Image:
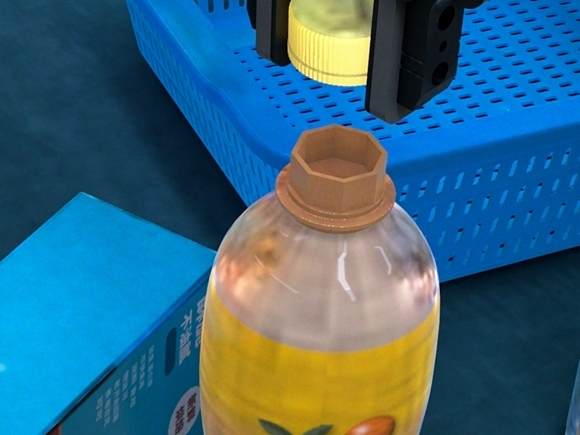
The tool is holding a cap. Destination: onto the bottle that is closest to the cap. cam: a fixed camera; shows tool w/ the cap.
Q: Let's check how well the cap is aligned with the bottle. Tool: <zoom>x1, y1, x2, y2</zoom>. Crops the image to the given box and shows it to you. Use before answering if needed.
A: <zoom>230, 0, 490, 260</zoom>
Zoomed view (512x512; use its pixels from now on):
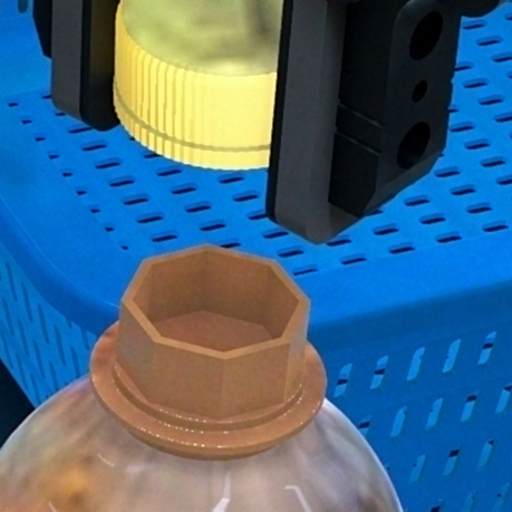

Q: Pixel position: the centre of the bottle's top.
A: [216, 299]

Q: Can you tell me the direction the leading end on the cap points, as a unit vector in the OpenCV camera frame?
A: [0.01, 0.76, 0.65]

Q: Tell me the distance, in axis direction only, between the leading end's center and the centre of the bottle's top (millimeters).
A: 31.9 mm

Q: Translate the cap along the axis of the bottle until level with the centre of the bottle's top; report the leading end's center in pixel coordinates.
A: [214, 299]

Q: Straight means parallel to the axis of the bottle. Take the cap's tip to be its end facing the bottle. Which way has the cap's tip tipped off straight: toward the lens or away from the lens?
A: Away from the lens, by 2°.

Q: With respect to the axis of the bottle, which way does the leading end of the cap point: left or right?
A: right

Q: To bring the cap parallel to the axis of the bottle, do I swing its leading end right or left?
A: left

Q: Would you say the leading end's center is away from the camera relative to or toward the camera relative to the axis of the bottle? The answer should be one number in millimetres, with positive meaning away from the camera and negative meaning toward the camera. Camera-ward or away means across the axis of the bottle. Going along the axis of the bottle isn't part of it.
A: 0.1
